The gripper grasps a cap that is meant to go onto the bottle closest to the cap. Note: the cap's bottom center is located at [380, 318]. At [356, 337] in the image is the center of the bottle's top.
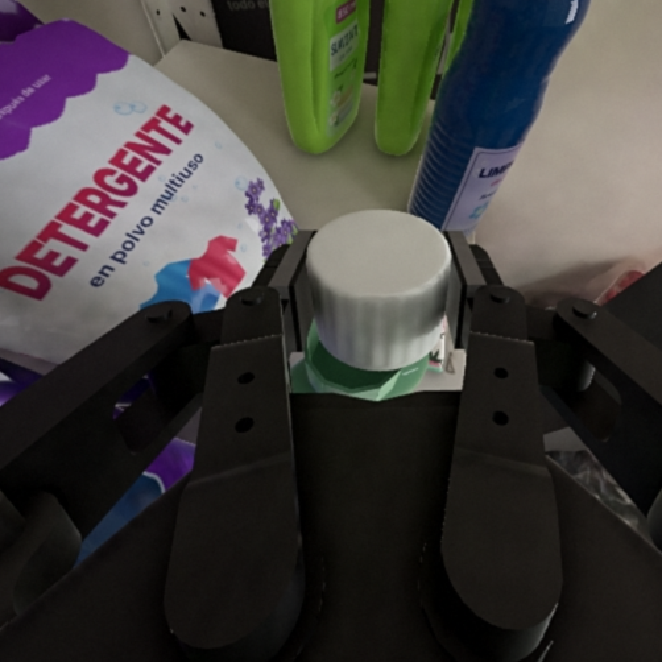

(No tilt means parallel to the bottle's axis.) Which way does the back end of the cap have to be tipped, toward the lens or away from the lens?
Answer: Toward the lens
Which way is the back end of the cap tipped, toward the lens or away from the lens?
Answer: Away from the lens
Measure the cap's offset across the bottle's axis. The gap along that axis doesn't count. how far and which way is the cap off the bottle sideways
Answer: 6.9 mm right
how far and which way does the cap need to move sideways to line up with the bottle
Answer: 6.9 mm left
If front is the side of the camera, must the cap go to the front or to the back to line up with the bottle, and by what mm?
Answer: To the front, 5.8 mm.
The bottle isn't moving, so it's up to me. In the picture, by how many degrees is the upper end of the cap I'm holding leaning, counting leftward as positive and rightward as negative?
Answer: 7.7°
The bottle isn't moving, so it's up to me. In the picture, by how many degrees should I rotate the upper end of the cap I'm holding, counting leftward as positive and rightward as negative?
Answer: -7.7°
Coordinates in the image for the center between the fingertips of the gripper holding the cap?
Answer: [381, 261]
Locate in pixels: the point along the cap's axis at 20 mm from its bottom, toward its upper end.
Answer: [380, 277]
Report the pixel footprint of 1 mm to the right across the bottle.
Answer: 2.9
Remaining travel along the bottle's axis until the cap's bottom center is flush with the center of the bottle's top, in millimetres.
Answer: 6.2 mm
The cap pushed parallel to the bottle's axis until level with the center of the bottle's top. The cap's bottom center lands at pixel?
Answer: [378, 325]
